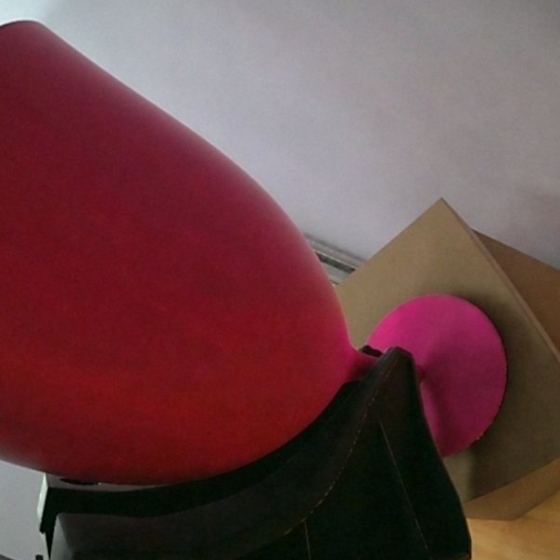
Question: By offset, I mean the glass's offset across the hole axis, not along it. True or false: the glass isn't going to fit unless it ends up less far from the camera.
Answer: False
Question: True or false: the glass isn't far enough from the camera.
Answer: True
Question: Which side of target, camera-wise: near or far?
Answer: Near.
